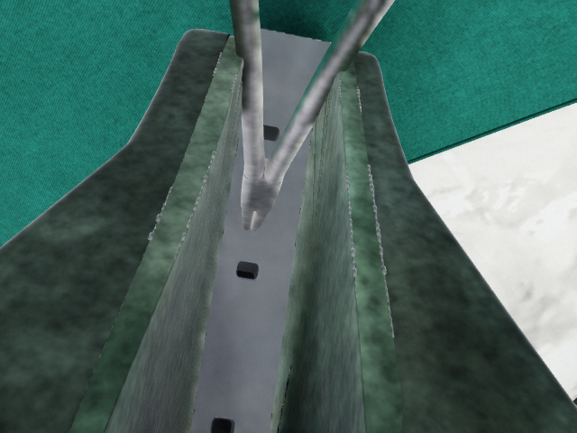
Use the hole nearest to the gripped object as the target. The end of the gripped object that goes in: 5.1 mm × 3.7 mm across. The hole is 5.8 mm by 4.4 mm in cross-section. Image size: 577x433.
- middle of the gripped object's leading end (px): [250, 227]
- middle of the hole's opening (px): [247, 270]
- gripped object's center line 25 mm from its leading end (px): [259, 192]
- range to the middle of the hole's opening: 18.1 cm
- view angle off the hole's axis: 13°

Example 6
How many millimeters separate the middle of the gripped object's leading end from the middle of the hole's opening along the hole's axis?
Unclear when looking along the axis: roughly 16 to 36 mm. A look from the side would settle it.
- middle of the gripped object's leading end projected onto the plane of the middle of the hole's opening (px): [240, 254]
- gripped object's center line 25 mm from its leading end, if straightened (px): [262, 192]

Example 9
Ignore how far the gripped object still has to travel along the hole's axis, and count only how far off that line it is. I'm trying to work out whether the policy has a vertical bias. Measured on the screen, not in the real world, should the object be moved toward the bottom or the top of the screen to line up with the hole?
Bottom

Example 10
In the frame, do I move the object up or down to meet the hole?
down

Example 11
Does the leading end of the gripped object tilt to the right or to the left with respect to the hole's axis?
right

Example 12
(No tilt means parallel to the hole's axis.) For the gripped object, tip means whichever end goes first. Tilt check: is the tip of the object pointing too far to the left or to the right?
right

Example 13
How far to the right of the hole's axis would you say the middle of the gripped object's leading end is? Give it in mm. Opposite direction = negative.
-1.9

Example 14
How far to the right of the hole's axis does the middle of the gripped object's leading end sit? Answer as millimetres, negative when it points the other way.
-1.9
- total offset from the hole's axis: 4.7 mm
